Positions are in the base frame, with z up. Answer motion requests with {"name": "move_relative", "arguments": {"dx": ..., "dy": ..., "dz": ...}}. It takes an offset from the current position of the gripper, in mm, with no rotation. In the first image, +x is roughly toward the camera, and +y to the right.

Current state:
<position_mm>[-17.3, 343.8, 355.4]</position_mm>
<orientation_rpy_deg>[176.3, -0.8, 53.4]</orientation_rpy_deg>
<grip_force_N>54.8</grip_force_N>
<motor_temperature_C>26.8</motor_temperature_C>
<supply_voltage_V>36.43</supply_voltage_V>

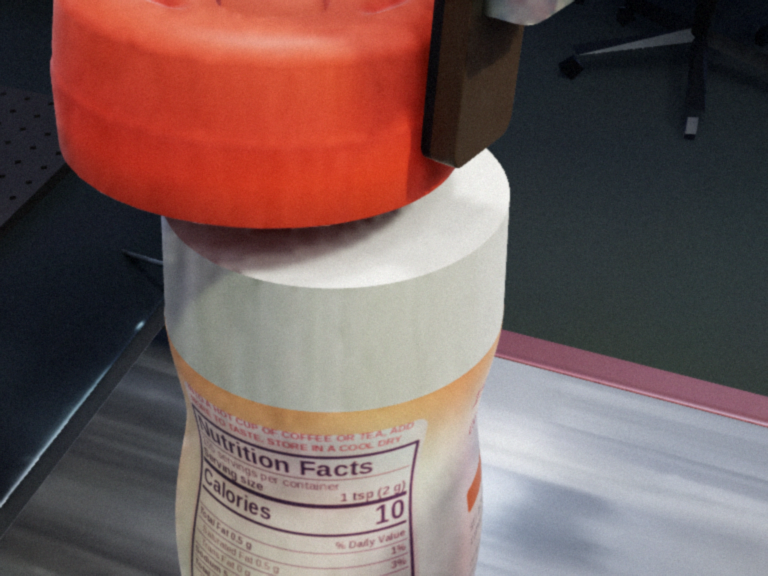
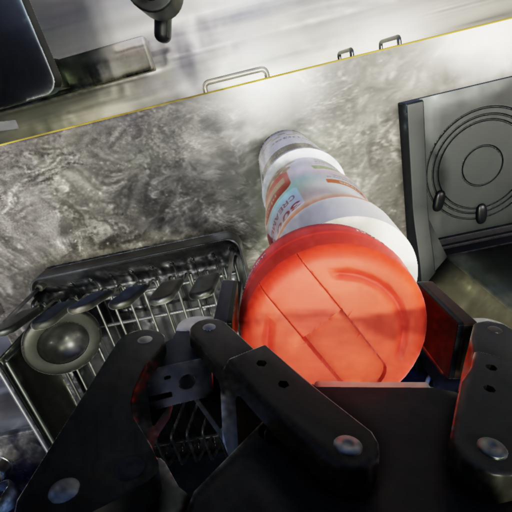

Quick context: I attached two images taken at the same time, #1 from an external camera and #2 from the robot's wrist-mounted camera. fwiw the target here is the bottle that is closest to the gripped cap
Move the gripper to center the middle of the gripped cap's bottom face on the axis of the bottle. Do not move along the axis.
{"name": "move_relative", "arguments": {"dx": 3.7, "dy": 13.8, "dz": 0.0}}
